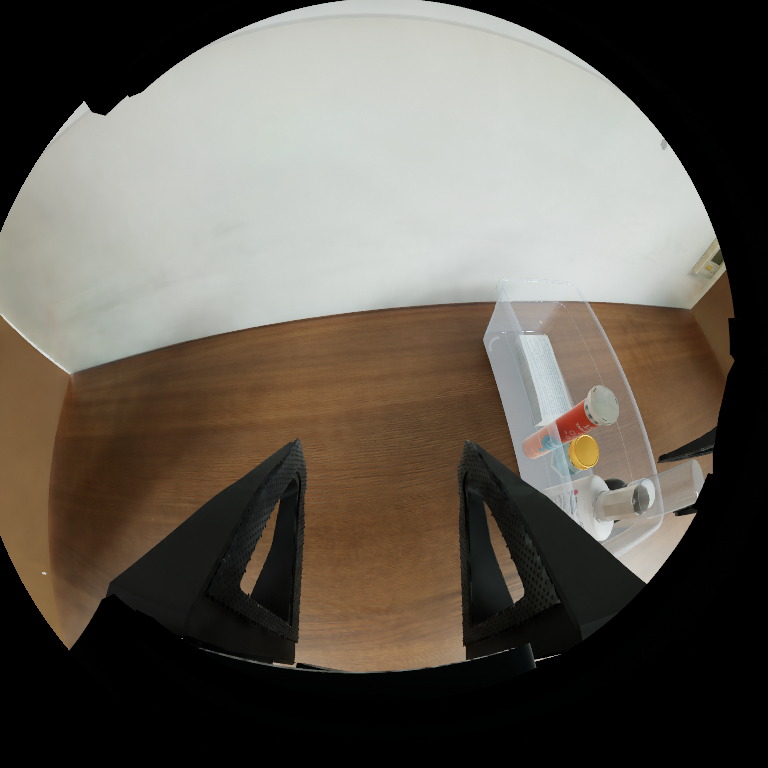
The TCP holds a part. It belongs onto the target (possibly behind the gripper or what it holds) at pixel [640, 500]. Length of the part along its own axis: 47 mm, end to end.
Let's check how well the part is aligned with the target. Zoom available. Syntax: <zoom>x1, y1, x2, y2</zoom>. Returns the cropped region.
<zoom>590, 460, 700, 570</zoom>
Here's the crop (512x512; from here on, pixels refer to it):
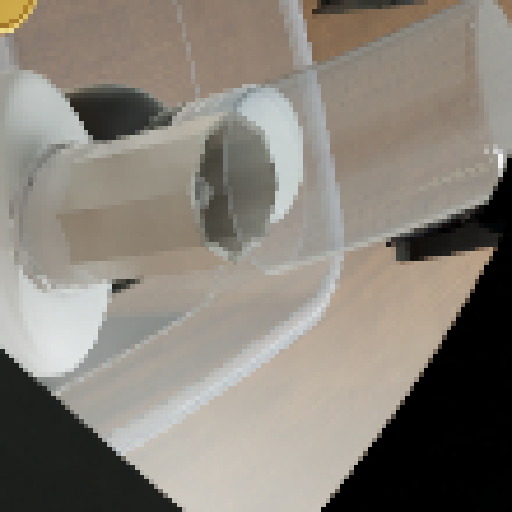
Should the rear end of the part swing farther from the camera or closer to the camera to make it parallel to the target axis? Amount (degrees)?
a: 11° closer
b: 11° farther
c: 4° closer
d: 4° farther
a
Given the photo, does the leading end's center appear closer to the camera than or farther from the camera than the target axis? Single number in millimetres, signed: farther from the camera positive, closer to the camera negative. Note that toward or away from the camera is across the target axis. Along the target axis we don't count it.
2.4
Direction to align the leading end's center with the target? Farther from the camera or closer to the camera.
Closer
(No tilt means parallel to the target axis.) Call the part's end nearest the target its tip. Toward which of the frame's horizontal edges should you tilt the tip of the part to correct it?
Toward the top edge
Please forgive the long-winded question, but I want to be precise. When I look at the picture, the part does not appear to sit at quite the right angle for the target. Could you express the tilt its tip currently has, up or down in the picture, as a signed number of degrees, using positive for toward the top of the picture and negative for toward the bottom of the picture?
-5°
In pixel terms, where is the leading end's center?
(267,180)
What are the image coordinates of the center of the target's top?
(235,186)
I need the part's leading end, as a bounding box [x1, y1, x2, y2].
[224, 88, 307, 275]
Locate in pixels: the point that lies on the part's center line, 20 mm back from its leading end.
(366,145)
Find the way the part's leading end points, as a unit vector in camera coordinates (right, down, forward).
[-0.21, 0.50, 0.84]
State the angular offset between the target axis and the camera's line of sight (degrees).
51
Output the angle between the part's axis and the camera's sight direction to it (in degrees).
63
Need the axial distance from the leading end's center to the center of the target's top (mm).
5.7
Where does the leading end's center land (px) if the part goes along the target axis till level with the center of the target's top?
(243,186)
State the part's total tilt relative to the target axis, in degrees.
12
